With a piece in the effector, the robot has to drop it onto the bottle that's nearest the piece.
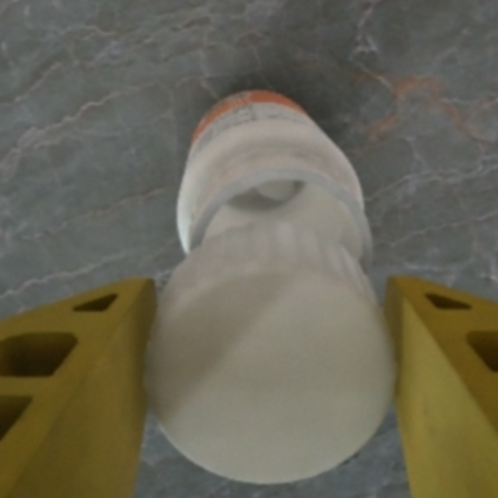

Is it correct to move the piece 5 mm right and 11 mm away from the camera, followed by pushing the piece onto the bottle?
No. That move goes the wrong way. Swing the piece's tail end 3.0° right, pivoting on its leading end. Move the piece 5 mm right and 11 mm toward the camera. Then push it straight on.
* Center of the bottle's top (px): (282, 258)
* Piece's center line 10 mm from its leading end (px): (270, 359)
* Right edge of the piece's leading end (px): (377, 306)
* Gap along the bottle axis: 3 mm
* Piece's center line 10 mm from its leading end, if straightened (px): (273, 358)
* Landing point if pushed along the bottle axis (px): (267, 316)
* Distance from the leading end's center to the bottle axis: 12 mm
